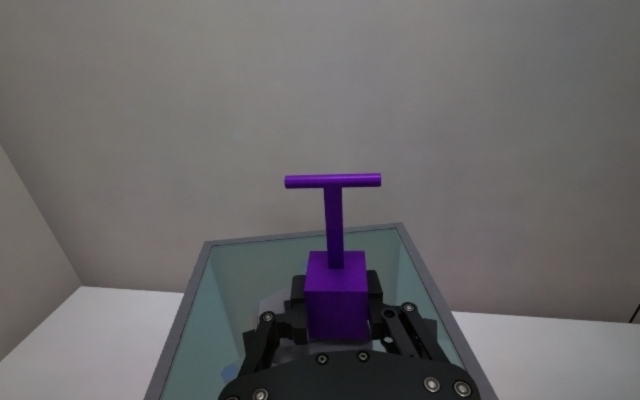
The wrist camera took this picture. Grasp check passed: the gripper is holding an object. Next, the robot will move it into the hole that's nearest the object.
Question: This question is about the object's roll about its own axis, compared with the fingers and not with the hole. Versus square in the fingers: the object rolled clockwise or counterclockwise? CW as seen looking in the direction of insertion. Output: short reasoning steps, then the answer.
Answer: Across its lower end, its midline runs from [311, 315] to [365, 316]
Square in the fingers, that would run from [311, 317] to [365, 314]
So it's rolled about 6° clockwise
So: Clockwise
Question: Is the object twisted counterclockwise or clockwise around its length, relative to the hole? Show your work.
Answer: Across its lower end, its midline runs from [311, 315] to [365, 316]
Matched to the hole, that would run from [311, 319] to [364, 312]
So it's rolled about 10° clockwise
So: Clockwise
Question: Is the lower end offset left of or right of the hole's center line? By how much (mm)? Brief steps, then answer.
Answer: Lower end at [338, 315], hole at [311, 318]
Gap along the axis ≈ 4.6 mm
Pushed straight in, it lands at [338, 321]
Its miss has a component of 27.0 px right
Scale that way ≈ 1.76 px/mm
Offset = 27.0 / 1.76 = 15.3 mm
So: Right, 15.3 mm
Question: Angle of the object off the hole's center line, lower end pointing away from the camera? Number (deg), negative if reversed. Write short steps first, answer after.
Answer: Lower end at [338, 315]
50 mm back along its center line: [335, 243]
If it were straight, that would be at [334, 244]
The difference has a component of 0.9 px farther from the camera
At about 1.29 px/mm, that's 0.9 / 1.29 = 0.7 mm
Its upper end leans asin(0.7 / 50) = 1° that way, so its lower end points closer to the camera
So: -1
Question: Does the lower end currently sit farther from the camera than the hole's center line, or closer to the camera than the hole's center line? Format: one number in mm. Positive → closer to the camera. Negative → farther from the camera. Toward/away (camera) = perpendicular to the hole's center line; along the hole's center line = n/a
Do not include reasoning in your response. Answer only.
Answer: 3.8
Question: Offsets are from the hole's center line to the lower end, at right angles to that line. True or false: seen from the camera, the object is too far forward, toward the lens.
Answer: True
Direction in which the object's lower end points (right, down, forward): [0.06, 0.87, 0.49]
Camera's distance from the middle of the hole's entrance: 19.6 cm
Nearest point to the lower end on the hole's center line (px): [310, 312]
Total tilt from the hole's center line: 1°
